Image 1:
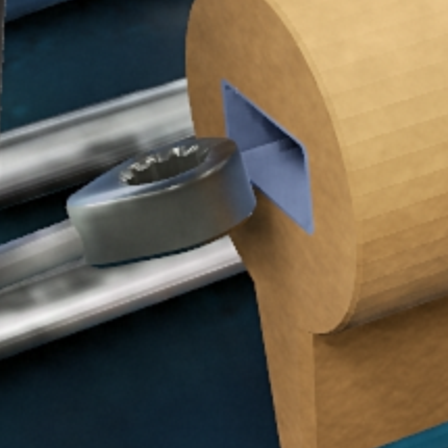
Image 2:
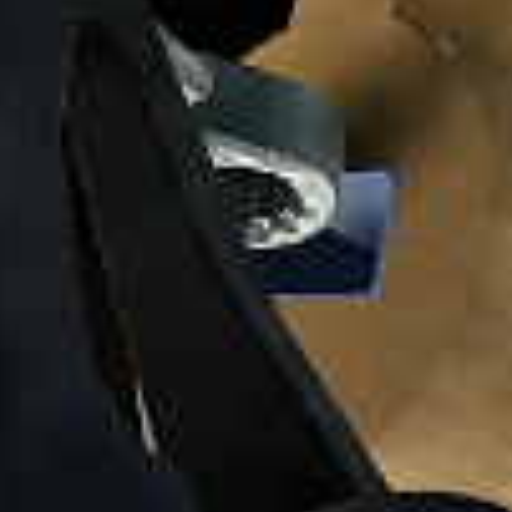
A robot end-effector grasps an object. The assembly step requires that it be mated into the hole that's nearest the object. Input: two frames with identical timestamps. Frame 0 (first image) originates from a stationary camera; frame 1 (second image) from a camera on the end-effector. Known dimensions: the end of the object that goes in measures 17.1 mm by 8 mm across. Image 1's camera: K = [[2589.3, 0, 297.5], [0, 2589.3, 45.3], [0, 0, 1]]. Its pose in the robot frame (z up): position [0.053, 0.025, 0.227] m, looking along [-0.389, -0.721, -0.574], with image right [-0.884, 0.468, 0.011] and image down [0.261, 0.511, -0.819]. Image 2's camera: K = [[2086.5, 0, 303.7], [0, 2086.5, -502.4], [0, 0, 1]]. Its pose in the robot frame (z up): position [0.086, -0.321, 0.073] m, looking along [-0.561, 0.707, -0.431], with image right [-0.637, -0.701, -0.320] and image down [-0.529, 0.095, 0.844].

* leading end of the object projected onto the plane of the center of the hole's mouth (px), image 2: (313, 214)
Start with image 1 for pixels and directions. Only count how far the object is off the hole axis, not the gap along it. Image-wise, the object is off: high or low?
Low
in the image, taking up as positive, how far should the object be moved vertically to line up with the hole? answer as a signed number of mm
+0.8 mm
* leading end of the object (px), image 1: (244, 170)
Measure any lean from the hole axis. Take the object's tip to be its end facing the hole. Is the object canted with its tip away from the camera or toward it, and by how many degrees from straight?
Tip toward the camera, 8°
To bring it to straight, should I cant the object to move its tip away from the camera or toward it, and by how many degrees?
Tip away from the camera, 8°
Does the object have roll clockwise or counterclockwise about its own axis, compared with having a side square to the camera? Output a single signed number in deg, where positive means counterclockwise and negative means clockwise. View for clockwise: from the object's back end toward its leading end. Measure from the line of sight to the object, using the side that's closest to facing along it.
-17
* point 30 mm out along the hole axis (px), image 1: (21, 232)
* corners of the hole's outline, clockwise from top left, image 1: (224, 82), (303, 147), (310, 232), (232, 163)
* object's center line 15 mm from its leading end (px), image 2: (202, 123)
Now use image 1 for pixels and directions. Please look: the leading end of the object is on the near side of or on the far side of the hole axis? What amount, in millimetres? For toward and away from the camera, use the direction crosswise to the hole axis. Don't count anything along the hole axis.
far side, 2.1 mm
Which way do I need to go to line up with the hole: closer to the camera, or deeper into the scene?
Closer to the camera.
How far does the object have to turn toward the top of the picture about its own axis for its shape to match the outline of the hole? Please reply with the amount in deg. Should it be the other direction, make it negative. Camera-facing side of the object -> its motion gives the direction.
-14
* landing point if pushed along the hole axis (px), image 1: (262, 164)
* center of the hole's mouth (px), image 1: (266, 155)
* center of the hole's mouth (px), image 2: (298, 234)
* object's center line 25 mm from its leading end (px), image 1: (39, 250)
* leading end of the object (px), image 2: (296, 205)
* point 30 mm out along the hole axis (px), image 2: (64, 113)
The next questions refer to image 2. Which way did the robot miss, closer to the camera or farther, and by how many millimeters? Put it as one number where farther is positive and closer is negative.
-0.6 mm
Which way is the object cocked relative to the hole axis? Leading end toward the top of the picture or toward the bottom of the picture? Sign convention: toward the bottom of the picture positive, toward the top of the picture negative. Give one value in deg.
9
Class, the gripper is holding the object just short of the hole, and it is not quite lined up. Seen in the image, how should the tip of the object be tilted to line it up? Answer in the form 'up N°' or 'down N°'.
up 9°
